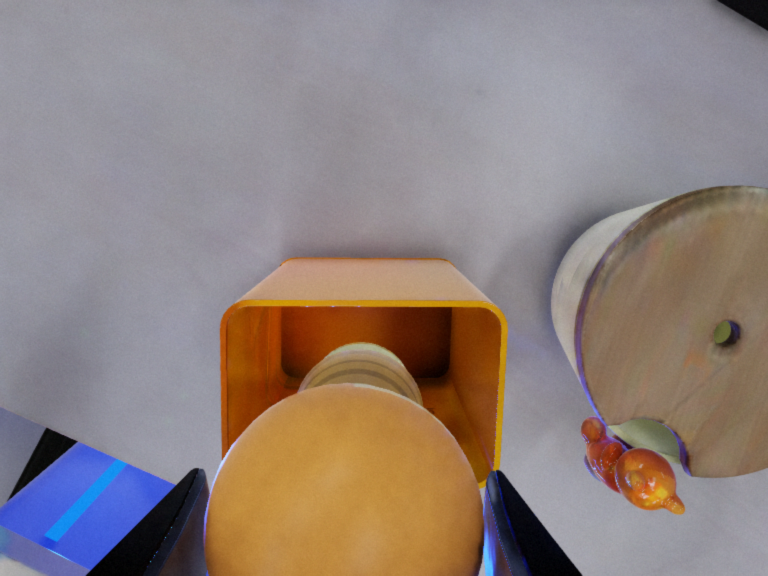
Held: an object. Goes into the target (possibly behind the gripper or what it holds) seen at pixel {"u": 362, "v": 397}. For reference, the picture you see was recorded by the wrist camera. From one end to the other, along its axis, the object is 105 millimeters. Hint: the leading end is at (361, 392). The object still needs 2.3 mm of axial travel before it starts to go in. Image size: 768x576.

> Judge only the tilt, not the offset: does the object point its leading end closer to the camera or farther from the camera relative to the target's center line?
Farther
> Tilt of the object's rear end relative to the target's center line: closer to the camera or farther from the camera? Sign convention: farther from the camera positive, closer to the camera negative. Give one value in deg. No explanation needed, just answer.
-4
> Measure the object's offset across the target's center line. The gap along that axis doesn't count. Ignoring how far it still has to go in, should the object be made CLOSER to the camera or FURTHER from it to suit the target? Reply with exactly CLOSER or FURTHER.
FURTHER
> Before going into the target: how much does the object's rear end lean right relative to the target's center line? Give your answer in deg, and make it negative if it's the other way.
-1
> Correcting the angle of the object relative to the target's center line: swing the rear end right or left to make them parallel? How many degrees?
Right, 1 degree
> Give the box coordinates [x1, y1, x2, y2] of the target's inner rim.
[222, 305, 502, 485]
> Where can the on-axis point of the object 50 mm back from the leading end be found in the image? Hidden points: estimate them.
(354, 451)
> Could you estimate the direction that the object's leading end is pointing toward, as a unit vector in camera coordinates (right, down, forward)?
[-0.01, -0.09, 1.00]
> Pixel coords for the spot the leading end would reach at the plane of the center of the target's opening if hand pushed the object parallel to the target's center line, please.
(361, 389)
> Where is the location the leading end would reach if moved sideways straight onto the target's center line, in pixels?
(362, 400)
